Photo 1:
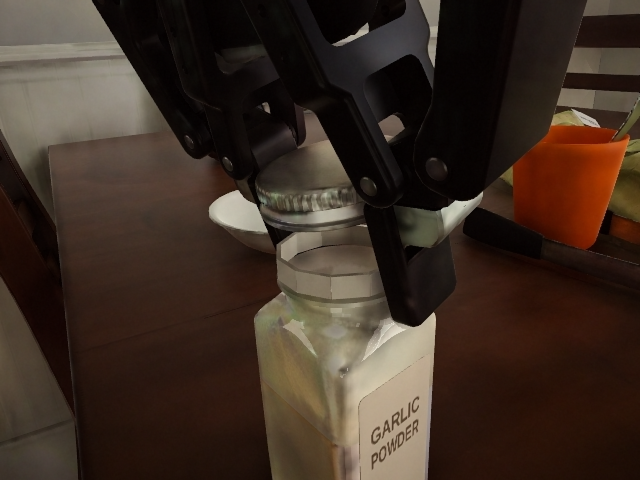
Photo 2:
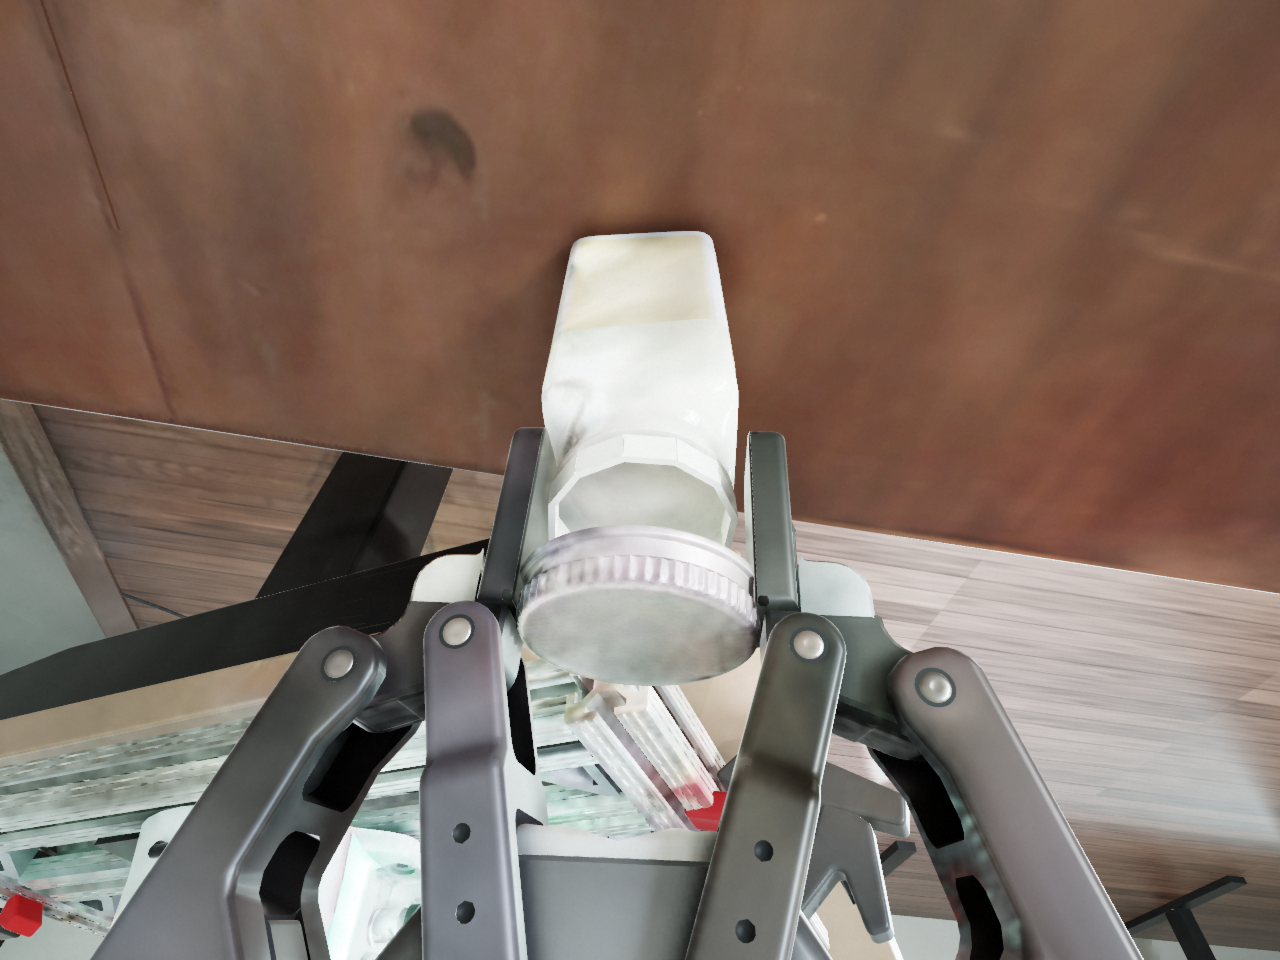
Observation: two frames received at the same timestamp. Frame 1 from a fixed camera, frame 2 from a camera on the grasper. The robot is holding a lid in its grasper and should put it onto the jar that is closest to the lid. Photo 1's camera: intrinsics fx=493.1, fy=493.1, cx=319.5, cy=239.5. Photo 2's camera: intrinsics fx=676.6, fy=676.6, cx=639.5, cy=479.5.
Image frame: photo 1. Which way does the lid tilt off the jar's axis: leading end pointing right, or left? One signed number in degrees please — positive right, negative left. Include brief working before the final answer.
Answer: Leading end at (339, 194)
10 mm back along its center line: (332, 160)
If it were straight, that would be at (338, 158)
The difference has a component of 6.1 px left
At about 3.75 px/mm, that's 6.1 / 3.75 = 1.6 mm
Its tail end leans asin(1.6 / 10) = 9° that way, so its leading end points right
Answer: 9
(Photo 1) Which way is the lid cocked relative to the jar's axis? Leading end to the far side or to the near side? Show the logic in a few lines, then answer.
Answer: If it were straight, the lid would be seen about 73° from end-on
It's seen about 68° from end-on
Its tail end leans 73 - 68 = 5° to the near side, so its leading end points to the far side
Answer: Far side
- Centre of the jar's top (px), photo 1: (341, 246)
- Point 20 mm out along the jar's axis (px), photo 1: (339, 178)
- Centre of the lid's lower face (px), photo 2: (639, 590)
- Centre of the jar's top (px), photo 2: (641, 529)
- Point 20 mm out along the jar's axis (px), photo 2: (639, 609)
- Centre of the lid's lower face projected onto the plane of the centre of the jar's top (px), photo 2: (641, 530)
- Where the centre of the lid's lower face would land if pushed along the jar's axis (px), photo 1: (341, 246)
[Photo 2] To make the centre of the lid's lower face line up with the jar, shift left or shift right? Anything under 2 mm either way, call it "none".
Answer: none
